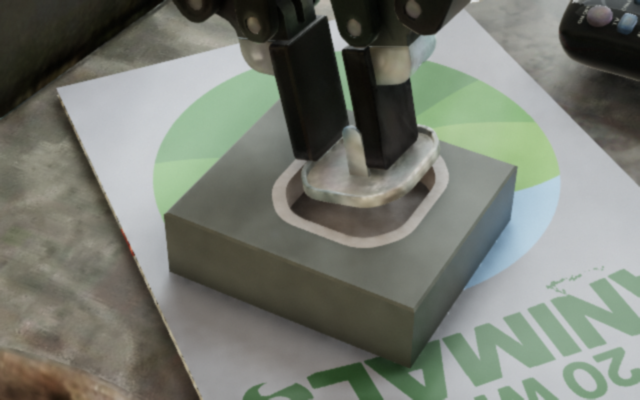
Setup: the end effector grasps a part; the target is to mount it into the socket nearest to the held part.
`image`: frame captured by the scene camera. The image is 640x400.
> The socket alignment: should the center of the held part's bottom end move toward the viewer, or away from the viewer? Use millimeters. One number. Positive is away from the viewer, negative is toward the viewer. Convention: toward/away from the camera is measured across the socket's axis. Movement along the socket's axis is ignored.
-2

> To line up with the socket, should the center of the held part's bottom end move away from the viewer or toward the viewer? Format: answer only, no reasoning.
toward

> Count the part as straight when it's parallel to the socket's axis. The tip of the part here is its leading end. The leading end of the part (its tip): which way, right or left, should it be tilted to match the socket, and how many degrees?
Left, 11°

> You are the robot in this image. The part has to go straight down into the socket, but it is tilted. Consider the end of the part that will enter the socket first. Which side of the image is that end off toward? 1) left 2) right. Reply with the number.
2

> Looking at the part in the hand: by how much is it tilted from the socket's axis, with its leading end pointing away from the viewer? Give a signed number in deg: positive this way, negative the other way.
-7

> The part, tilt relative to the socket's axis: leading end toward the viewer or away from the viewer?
toward

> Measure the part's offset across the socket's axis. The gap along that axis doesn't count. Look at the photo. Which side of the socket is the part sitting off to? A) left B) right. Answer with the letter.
B

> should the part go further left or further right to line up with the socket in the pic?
further left
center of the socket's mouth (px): (361, 183)
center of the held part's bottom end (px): (371, 167)
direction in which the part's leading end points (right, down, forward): [0.18, 0.83, 0.53]
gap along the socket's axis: 4 mm
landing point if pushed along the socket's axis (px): (371, 179)
